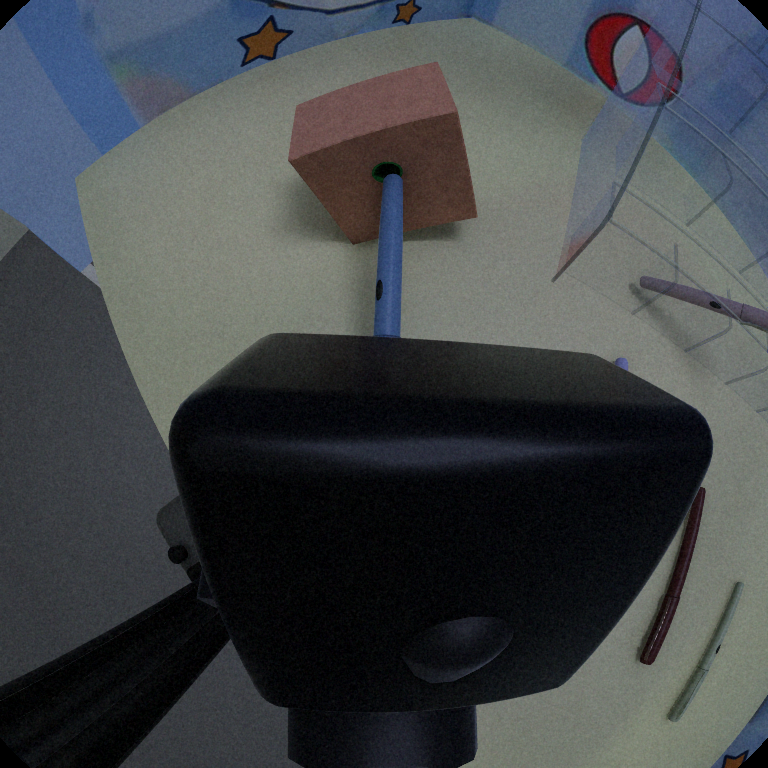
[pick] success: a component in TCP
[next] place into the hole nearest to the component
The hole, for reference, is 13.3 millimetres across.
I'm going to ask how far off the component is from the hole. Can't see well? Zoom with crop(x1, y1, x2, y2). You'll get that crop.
crop(340, 130, 450, 240)
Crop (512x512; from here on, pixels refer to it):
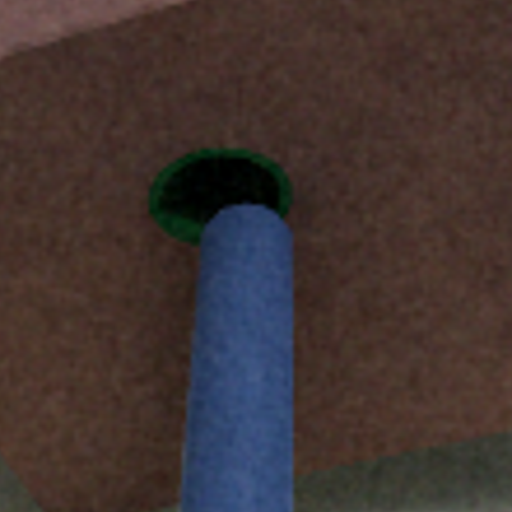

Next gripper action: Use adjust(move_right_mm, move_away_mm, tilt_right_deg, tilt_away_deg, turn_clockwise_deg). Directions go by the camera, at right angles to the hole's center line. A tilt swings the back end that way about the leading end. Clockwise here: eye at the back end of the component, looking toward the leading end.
adjust(-2.6, -2.1, 7, -10, 0)

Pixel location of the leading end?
[247, 222]

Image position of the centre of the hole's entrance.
[220, 198]

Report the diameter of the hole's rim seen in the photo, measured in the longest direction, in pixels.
121

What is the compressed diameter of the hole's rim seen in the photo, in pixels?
83

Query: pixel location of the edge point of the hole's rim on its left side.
[160, 205]

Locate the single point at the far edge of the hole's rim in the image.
[225, 238]

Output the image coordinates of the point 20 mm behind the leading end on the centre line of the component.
[241, 372]

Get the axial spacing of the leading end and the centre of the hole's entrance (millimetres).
2.4

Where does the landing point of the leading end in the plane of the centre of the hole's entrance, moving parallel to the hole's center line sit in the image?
[245, 208]
